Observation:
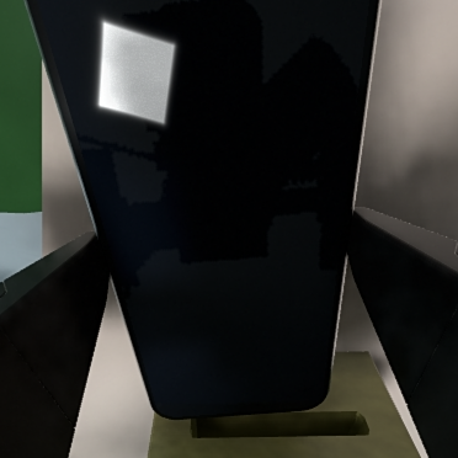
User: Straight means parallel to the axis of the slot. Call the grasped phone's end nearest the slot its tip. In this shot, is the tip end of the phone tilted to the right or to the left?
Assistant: It's tilted to the right.

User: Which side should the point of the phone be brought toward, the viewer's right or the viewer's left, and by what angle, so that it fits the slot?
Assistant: The viewer's left, 6°

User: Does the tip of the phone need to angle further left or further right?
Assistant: Further left

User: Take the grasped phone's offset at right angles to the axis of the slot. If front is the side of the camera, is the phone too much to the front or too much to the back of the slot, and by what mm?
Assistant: Too much to the front, 4 mm.

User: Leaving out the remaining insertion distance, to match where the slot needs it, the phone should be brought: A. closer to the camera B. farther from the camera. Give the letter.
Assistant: B

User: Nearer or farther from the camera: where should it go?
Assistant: farther

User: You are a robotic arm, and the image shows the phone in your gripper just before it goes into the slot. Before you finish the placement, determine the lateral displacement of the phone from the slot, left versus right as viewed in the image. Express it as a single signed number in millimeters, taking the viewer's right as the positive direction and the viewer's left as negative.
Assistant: -18 mm

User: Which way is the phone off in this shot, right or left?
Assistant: It's off to the left.

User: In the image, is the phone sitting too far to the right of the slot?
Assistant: No

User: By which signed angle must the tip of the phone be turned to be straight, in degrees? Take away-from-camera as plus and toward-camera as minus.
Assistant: +3°

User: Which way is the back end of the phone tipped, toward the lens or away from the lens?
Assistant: Away from the lens

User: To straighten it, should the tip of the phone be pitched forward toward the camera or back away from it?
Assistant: The tip should be pitched back away from the camera.
